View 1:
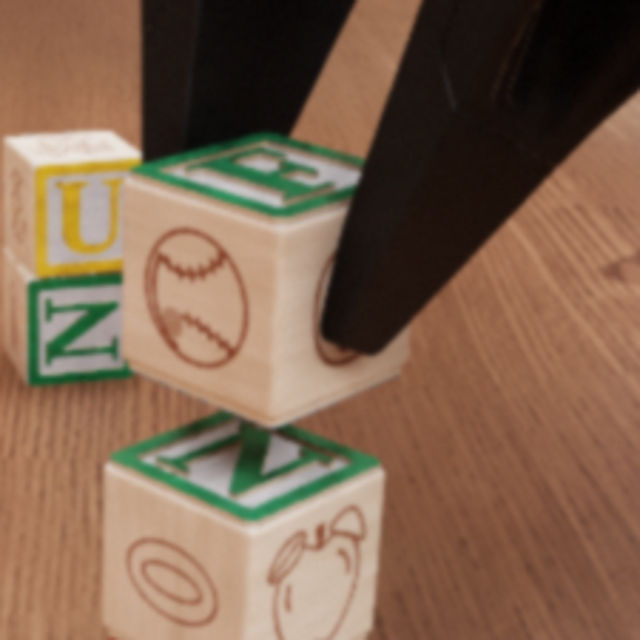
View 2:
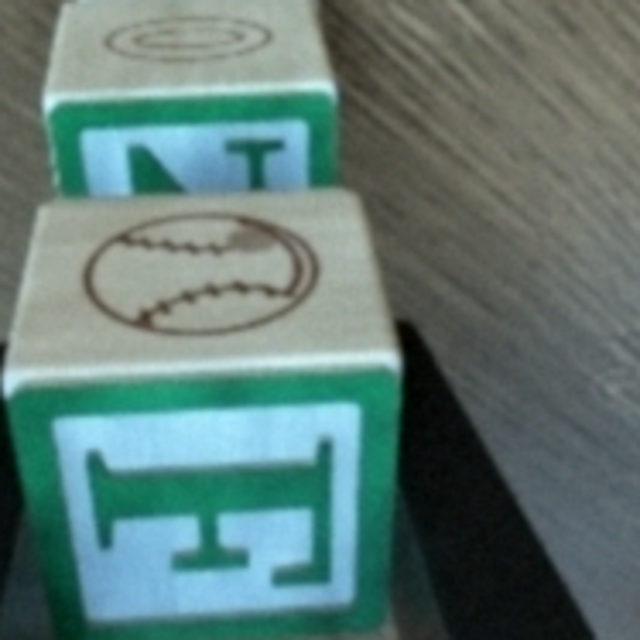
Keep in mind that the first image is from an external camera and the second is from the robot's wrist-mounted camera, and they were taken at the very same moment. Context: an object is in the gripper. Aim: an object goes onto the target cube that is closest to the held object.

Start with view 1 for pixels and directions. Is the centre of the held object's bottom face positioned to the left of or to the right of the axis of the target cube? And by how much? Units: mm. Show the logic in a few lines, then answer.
Leading end at [264, 370], target cube at [245, 458]
Gap along the axis ≈ 12.7 mm
Pushed straight on, it lands at [260, 450]
Its miss has a component of 15.4 px right
Scale that way ≈ 6.86 px/mm
Offset = 15.4 / 6.86 = 2.2 mm
=> Right, 2.2 mm
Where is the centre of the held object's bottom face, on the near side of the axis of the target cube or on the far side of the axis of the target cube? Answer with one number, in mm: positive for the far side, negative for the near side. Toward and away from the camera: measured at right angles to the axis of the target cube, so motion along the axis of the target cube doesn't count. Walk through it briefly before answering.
View 1: leading end at [264, 370], target cube at [245, 458]
View 2: leading end at [209, 320], target cube at [201, 225]
Let g be the gap along the axis, d the offset away from view 1's camera, and s the offset to the right in view 1
s ≈ 2.2 mm
In view 1 it looks 12.8 mm out along the axis: 0.91 g + 0.41 d = 12.8
In view 2 it looks 0.3 mm across the axis (right is positive): 0.67 d - 0.74 s = 0.3
Solving: g = 12.8 mm, d = 2.9 mm
=> 2.9
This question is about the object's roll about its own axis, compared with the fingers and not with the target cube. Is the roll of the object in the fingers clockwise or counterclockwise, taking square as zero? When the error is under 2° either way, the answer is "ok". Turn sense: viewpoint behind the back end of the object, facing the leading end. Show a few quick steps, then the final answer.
Across its leading end, its midline runs from [192, 341] to [342, 400]
Square in the fingers, that would run from [191, 342] to [343, 400]
So it's rolled about 1° clockwise
=> ok
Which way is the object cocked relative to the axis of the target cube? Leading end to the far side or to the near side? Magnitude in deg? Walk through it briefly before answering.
If it were straight, the object would be seen about 68° from end-on
It's seen about 67° from end-on
Its back end leans 68 - 67 = 1° to the near side, so its leading end points to the far side
=> Far side, 1°
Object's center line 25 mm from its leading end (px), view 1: [271, 203]
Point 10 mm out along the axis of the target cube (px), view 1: [247, 394]
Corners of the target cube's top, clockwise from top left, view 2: [43, 104], [336, 91], [335, 326], [83, 342]
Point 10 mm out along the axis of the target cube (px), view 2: [204, 275]
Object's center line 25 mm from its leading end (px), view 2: [214, 485]
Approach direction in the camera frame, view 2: [-0.12, -0.62, 0.78]
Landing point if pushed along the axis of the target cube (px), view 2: [206, 254]
